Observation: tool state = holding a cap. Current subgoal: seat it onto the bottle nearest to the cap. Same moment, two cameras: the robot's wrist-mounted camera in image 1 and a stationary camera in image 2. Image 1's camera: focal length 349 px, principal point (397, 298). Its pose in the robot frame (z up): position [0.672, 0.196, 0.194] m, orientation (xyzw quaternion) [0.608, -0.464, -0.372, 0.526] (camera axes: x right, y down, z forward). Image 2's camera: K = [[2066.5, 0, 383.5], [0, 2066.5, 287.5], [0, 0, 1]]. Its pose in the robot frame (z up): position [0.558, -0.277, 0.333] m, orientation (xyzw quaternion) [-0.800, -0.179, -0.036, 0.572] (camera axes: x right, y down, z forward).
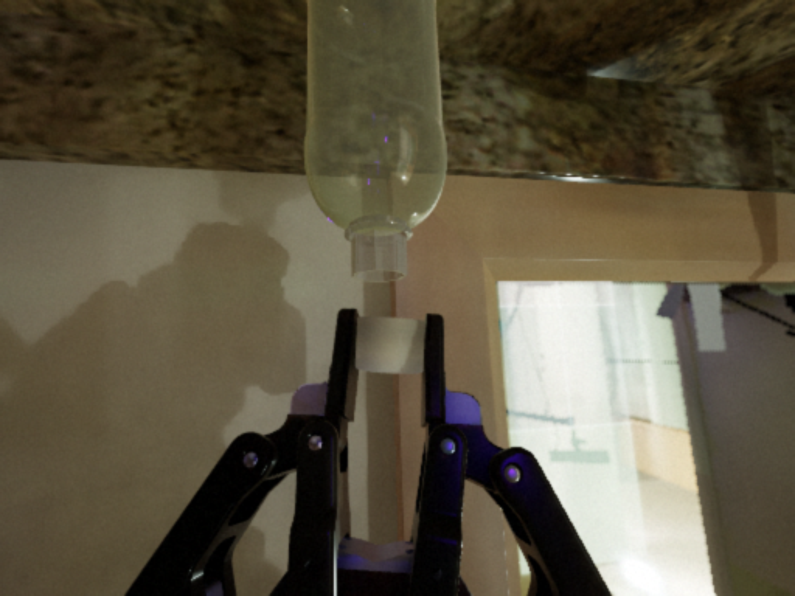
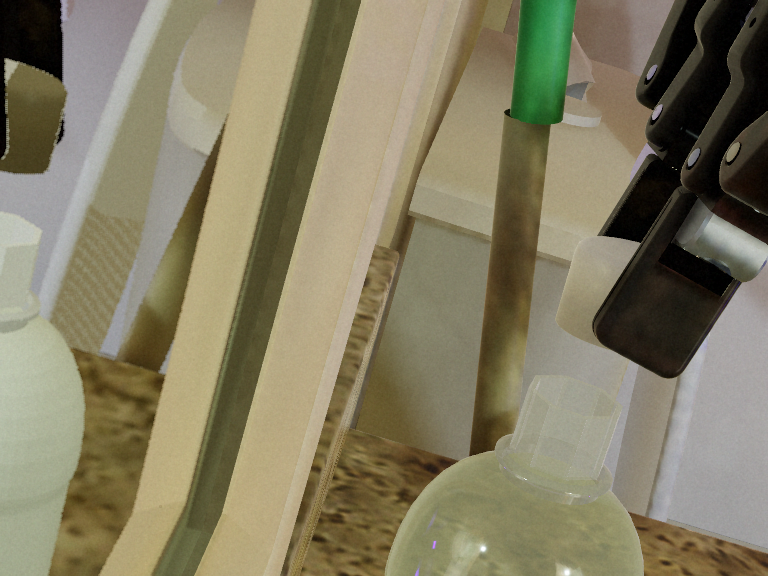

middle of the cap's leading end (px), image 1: (392, 320)
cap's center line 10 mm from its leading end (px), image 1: (390, 346)
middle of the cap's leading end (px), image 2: (616, 335)
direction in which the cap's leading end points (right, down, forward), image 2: [-0.23, 0.94, 0.26]
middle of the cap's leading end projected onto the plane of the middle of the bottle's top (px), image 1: (390, 274)
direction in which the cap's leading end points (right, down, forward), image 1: [0.06, -0.99, 0.14]
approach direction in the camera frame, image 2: [-0.26, 0.90, 0.34]
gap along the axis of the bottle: 18.4 mm
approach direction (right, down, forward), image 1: [-0.04, -0.98, 0.17]
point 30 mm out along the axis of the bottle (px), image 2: (615, 277)
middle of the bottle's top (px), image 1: (379, 276)
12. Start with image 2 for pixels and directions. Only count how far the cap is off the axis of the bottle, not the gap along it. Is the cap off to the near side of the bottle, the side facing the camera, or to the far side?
near
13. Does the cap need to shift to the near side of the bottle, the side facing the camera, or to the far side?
far
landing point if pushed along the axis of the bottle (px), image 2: (591, 408)
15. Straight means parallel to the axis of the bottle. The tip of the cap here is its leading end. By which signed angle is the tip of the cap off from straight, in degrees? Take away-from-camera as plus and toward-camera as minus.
-5°
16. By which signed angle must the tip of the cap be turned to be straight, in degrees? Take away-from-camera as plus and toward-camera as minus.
+5°
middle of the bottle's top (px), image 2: (576, 396)
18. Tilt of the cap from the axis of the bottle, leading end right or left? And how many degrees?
3° right
